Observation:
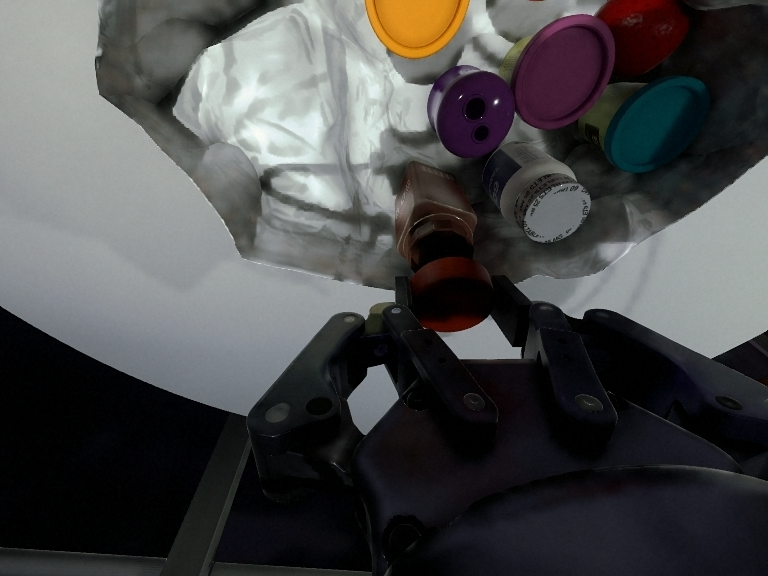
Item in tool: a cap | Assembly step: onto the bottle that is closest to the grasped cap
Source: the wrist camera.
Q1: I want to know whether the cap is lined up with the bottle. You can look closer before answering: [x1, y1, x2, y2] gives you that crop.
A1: [350, 190, 520, 360]
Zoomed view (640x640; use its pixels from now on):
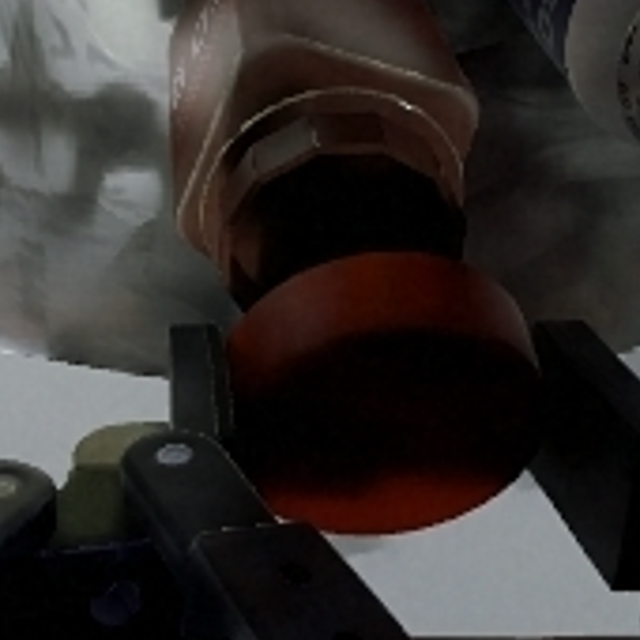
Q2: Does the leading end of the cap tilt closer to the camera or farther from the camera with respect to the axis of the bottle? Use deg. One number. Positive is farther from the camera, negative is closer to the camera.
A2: -5
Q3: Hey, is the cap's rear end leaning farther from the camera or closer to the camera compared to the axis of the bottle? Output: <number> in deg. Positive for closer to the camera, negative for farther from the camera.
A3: -5
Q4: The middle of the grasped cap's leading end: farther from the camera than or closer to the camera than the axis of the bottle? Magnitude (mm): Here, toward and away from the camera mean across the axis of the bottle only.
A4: 7.5 mm farther
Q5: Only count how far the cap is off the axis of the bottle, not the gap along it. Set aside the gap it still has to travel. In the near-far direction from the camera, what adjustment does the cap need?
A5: Move it nearer the camera.
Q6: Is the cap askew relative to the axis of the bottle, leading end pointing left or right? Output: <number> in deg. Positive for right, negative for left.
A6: 2
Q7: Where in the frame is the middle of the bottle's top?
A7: (342, 254)
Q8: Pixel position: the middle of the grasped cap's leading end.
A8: (371, 369)
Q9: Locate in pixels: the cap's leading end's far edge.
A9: (395, 464)
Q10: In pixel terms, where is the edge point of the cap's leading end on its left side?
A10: (224, 402)
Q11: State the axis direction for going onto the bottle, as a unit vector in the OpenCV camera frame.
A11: [0.01, -0.62, 0.78]
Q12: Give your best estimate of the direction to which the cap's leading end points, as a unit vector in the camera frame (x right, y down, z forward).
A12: [0.01, -0.69, 0.72]
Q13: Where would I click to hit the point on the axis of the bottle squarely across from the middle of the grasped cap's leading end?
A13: (361, 329)
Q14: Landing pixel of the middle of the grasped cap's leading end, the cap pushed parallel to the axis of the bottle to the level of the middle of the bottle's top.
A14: (351, 292)
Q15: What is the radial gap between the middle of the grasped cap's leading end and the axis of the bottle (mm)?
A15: 7.5
